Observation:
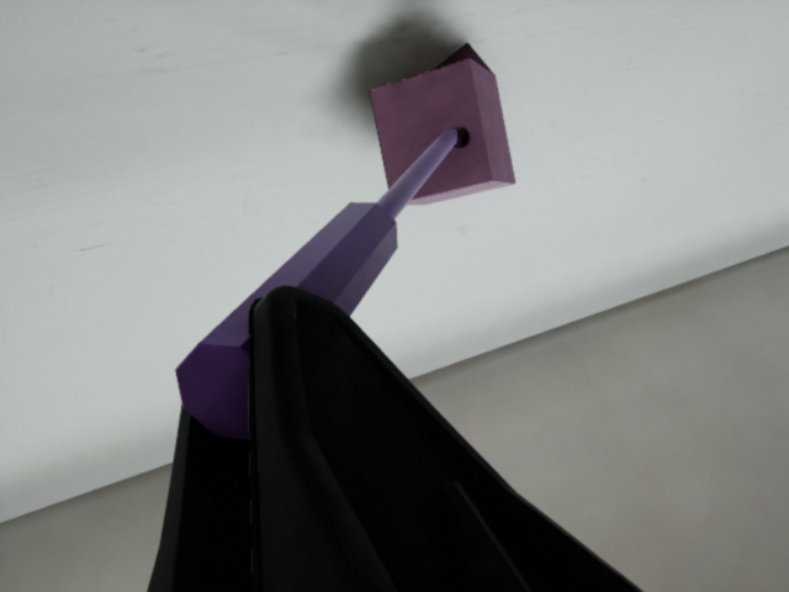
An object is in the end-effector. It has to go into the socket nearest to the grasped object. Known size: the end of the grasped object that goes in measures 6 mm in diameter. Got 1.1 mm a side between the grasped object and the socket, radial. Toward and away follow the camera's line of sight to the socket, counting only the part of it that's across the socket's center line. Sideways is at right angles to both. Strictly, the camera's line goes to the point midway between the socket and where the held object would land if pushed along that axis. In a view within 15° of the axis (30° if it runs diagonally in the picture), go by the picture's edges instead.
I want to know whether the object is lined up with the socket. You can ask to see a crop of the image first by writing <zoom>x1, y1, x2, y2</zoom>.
<zoom>380, 80, 510, 210</zoom>
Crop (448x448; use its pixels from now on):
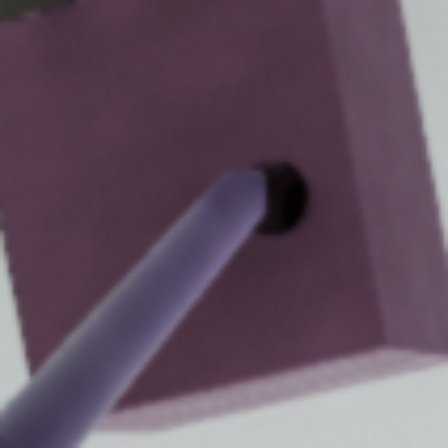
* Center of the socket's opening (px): [272, 197]
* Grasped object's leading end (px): [257, 178]
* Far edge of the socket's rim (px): [238, 187]
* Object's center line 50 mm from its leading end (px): [170, 278]
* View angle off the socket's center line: 19°
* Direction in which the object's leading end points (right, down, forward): [0.24, -0.40, 0.89]
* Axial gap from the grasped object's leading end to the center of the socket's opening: 3.3 mm
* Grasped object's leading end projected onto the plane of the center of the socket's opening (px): [266, 181]
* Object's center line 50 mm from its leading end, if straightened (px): [84, 121]
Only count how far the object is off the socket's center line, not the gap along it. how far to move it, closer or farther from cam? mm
closer, 1.2 mm
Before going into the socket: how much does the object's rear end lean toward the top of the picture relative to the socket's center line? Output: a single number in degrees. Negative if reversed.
-12
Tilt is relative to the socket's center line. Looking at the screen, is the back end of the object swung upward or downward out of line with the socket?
downward
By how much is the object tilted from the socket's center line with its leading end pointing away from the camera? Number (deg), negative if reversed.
14
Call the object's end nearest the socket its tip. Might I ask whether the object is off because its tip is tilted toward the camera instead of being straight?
No
